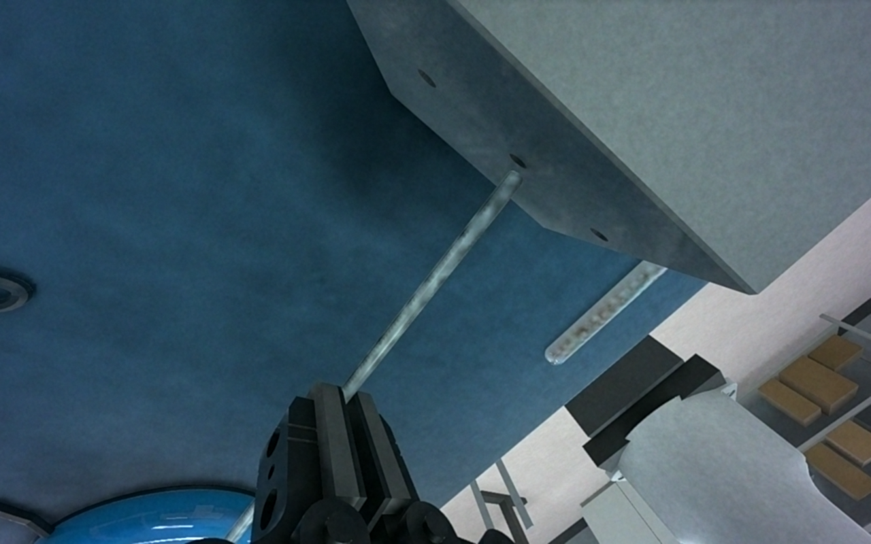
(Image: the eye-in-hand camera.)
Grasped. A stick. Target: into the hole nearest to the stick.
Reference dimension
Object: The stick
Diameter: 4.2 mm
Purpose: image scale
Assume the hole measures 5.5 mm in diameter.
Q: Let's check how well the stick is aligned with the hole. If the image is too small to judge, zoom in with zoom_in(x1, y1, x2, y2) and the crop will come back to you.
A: zoom_in(440, 140, 580, 280)
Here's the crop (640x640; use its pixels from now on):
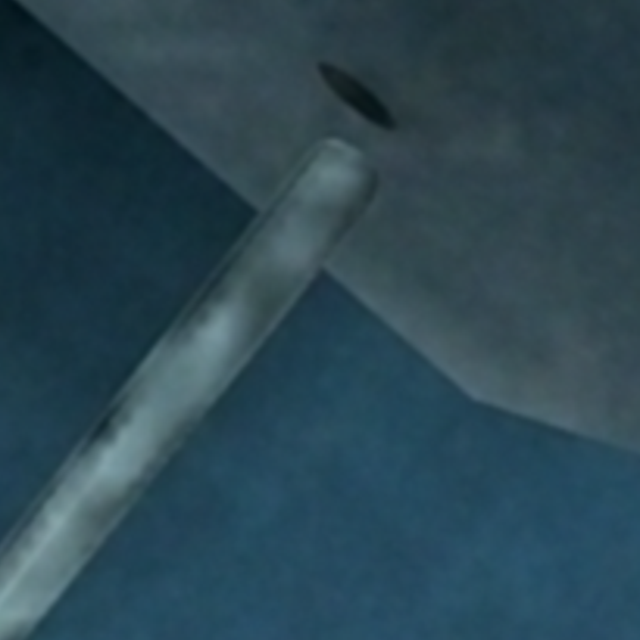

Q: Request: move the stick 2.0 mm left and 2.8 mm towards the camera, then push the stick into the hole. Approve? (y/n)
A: No. That move goes the wrong way. Tilt the stick's tail end 2° left, pivoting on its leading end. Move the stick 2.0 mm left and 2.8 mm away from the camera. Then push it straight in.

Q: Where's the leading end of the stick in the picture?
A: (357, 155)

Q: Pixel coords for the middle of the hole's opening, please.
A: (356, 97)

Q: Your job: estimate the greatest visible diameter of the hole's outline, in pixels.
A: 104

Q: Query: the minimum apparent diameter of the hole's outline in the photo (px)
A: 25

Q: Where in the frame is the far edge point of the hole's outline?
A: (349, 106)

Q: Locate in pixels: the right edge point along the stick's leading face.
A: (390, 180)

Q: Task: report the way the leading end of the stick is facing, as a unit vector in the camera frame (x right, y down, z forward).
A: [0.60, -0.77, -0.21]

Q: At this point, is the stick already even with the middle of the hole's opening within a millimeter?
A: no

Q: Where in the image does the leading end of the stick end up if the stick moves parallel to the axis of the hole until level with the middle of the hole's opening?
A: (394, 111)

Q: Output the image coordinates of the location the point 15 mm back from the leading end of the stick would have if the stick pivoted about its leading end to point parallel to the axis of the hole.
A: (167, 380)

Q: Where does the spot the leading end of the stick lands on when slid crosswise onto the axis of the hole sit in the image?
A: (321, 139)
